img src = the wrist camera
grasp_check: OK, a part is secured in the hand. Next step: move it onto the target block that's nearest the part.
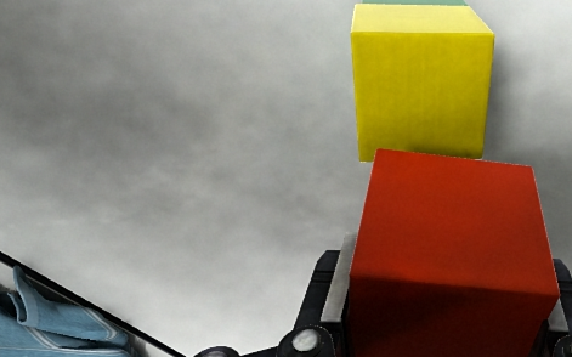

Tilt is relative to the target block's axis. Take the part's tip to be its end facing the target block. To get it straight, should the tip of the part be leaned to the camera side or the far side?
Lean it 6° to the far side.
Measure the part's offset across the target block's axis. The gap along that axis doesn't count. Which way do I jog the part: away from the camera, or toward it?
toward
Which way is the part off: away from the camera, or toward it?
away
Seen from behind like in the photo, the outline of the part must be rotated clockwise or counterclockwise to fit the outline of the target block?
counterclockwise
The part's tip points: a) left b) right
b
